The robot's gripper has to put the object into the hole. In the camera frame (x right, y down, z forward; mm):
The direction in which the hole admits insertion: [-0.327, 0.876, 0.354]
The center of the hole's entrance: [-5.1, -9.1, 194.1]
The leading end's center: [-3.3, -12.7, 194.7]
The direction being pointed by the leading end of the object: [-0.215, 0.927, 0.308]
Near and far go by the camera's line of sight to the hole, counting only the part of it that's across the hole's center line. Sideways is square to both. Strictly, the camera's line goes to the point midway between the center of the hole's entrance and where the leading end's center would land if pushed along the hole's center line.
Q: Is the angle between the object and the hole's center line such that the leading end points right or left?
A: right

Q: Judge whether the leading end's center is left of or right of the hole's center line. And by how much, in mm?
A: right, 0.5 mm

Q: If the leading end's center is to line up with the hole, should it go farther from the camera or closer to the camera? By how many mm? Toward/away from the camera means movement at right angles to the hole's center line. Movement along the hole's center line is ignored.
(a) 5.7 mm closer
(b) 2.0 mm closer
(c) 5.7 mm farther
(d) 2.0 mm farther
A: b

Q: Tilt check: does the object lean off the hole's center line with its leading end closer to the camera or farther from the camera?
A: closer
